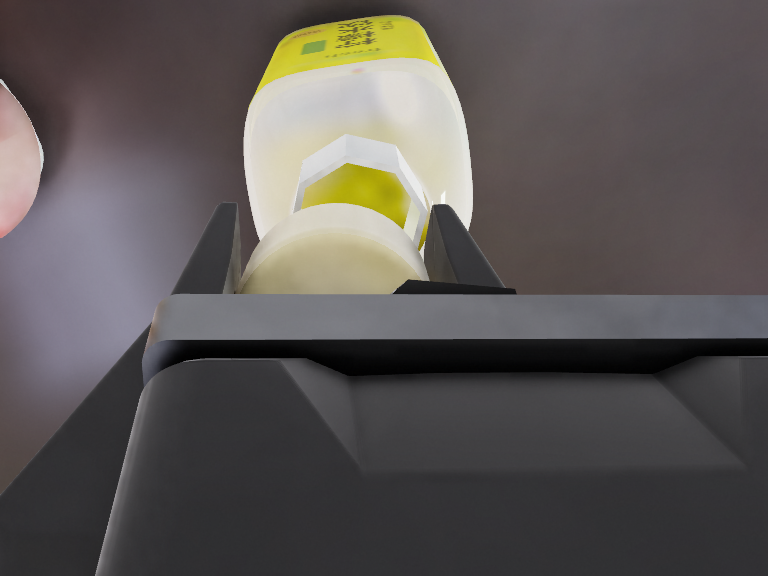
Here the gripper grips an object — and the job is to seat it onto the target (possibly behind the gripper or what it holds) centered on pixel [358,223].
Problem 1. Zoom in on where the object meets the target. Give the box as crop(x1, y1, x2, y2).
crop(130, 70, 500, 440)
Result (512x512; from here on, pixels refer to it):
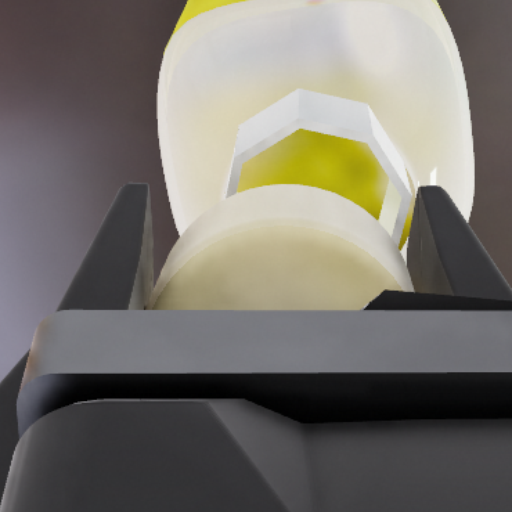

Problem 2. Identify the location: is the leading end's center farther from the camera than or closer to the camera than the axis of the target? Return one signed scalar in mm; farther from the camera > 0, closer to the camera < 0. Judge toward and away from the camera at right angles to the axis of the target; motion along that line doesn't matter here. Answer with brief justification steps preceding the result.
Leading end at [285, 312], target at [315, 212]
Gap along the axis ≈ 24.4 mm
Pushed straight on, it lands at [286, 245]
Its miss has a component of 32.6 px farther from the camera
Scale that way ≈ 6.37 px/mm
Offset = 32.6 / 6.37 = 5.1 mm
Answer: 5.1

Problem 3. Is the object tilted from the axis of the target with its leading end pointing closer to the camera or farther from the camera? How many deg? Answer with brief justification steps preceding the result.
If it were straight, the object would be seen about 24° from end-on
It's seen about 17° from end-on
Its back end leans 24 - 17 = 7° closer to the camera, so its leading end points farther from the camera
Answer: 7° farther

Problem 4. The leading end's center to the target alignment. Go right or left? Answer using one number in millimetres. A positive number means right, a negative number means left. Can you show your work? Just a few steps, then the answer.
Leading end at [285, 312], target at [315, 212]
Gap along the axis ≈ 24.4 mm
Pushed straight on, it lands at [286, 245]
Its miss has a component of 30.1 px left
Scale that way ≈ 6.78 px/mm
Offset = 30.1 / 6.78 = 4.4 mm
Answer: 4.4
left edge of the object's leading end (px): [153, 313]
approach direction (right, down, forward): [-0.04, -0.40, 0.92]
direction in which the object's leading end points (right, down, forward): [-0.04, -0.28, 0.96]
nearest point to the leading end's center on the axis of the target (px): [318, 275]
